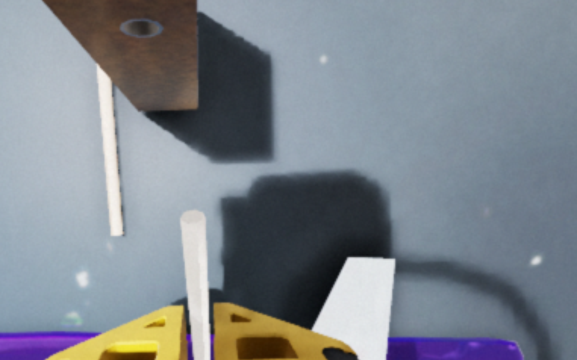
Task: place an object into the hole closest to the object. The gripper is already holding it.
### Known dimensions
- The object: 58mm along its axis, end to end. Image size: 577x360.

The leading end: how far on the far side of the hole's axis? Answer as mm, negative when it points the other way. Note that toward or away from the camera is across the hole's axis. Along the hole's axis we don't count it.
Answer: +8.0
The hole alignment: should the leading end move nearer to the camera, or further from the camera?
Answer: Nearer
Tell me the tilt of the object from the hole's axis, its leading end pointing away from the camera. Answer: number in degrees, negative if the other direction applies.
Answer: -32
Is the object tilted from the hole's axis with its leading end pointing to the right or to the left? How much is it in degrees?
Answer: 2° left
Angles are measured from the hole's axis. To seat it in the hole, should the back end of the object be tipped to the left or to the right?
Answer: left
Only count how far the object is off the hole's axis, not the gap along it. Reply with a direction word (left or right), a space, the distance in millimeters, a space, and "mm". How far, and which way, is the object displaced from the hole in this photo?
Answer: right 7.2 mm
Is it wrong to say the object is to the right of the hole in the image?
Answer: No
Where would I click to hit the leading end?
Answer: (192, 216)
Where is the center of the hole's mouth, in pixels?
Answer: (141, 28)
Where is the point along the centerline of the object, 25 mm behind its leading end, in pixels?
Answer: (198, 297)
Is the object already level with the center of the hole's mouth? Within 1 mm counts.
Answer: No
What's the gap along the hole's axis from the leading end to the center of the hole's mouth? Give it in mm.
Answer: 31.3 mm
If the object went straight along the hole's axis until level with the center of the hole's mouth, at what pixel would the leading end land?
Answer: (184, 46)
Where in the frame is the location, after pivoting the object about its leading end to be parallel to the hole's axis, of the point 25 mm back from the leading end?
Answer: (198, 335)
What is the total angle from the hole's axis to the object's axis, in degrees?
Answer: 32
